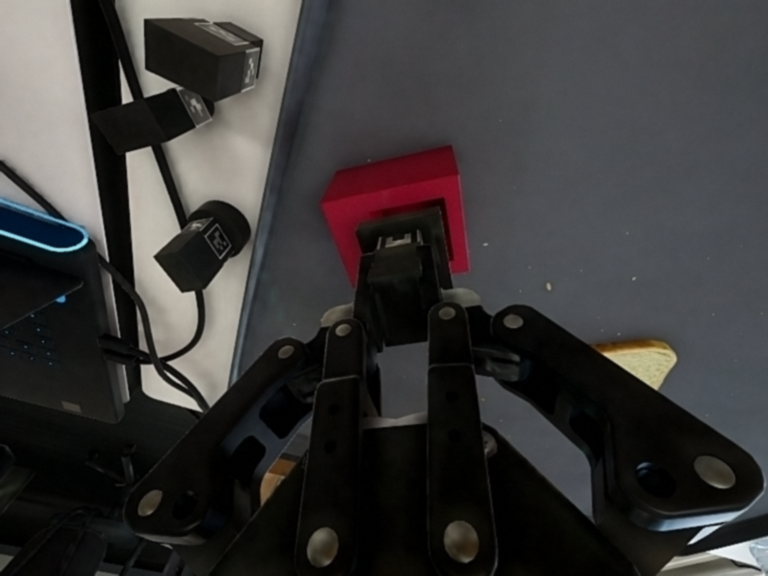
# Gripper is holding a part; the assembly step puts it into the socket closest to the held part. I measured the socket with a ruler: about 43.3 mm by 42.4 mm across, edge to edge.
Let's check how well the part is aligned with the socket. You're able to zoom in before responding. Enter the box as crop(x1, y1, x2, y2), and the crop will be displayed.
crop(330, 130, 600, 400)
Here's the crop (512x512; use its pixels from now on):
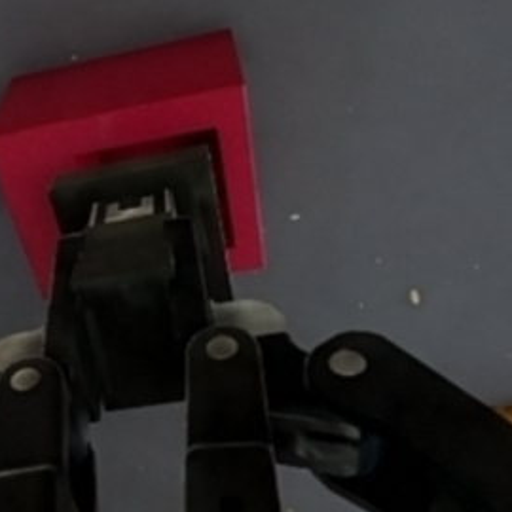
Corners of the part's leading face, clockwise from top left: [55, 174], [208, 142], [230, 279], [91, 303]
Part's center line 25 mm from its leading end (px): [143, 267]
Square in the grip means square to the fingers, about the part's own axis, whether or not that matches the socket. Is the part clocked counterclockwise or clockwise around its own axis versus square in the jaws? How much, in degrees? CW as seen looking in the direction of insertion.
1° counterclockwise
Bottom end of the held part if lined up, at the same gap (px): [156, 241]
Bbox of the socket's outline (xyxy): [73, 127, 235, 267]
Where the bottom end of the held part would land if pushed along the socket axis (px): [147, 191]
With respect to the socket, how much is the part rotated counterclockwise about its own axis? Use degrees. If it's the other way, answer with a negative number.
0
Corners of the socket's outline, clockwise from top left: [73, 155], [218, 127], [235, 247], [107, 267]
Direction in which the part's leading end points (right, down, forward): [0.08, -0.49, 0.87]
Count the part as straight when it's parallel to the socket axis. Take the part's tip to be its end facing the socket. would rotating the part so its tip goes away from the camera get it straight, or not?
no
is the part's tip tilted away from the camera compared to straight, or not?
yes
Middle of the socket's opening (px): [157, 203]
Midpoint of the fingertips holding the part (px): [132, 261]
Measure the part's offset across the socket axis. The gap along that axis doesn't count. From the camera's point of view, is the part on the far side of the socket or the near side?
The near side
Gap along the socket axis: 21.2 mm
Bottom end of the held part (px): [145, 228]
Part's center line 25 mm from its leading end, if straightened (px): [142, 282]
